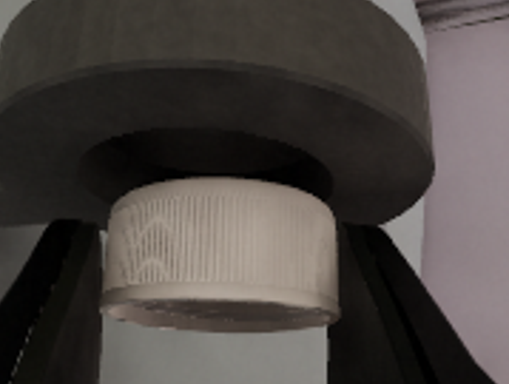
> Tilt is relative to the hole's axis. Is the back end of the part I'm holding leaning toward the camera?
No.

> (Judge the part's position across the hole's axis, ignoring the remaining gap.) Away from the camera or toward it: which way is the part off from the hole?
away

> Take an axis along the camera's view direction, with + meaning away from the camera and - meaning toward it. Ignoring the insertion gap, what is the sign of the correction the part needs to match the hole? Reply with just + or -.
-

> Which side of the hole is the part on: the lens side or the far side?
the far side

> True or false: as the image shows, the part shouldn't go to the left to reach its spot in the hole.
False

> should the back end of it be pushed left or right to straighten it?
left

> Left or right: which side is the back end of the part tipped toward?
Right

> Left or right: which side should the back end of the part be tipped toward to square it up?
Left
